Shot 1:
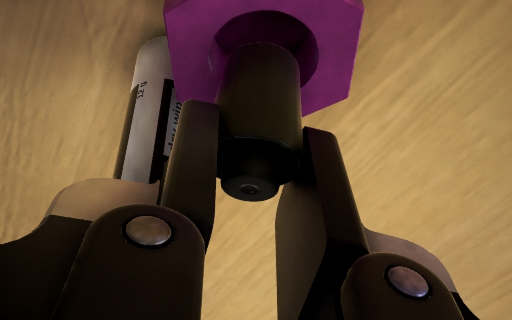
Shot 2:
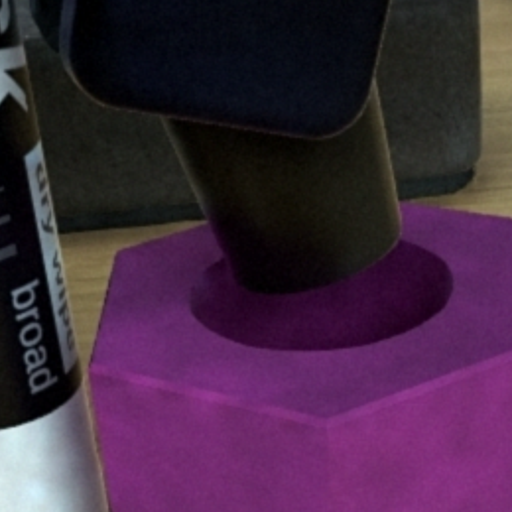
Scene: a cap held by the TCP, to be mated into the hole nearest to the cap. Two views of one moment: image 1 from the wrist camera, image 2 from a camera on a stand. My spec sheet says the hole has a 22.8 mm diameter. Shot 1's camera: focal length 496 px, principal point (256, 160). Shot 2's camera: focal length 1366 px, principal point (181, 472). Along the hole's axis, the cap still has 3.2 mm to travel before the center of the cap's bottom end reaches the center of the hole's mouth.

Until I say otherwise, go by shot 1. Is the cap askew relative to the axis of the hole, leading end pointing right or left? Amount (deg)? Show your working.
Leading end at (262, 68)
20 mm back along its center line: (253, 152)
If it were straight, that would be at (266, 139)
The difference has a component of 13.8 px left
At about 5.62 px/mm, that's 13.8 / 5.62 = 2.5 mm
Its back end leans asin(2.5 / 20) = 7° that way, so its leading end points right
=> 7° right
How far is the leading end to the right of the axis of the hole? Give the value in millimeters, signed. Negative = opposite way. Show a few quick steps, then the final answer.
Leading end at (262, 68), hole at (263, 59)
Gap along the axis ≈ 3.2 mm
Pushed straight in, it lands at (261, 58)
Its miss has a component of 1.9 px left
Scale that way ≈ 4.85 px/mm
Offset = 1.9 / 4.85 = 0.4 mm
=> -0.4
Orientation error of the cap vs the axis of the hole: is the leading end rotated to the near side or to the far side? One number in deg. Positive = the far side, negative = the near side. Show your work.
If it were straight, the cap would be seen about 38° from end-on
It's seen about 48° from end-on
Its back end leans 48 - 38 = 10° to the far side, so its leading end points to the near side
=> -10
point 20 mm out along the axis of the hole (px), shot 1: (267, 127)
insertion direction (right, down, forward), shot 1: [-0.03, -0.74, 0.67]
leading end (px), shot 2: (316, 251)
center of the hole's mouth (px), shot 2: (319, 287)
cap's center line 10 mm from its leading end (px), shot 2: (283, 144)
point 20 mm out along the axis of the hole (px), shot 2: (306, 58)
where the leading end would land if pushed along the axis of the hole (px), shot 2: (318, 285)
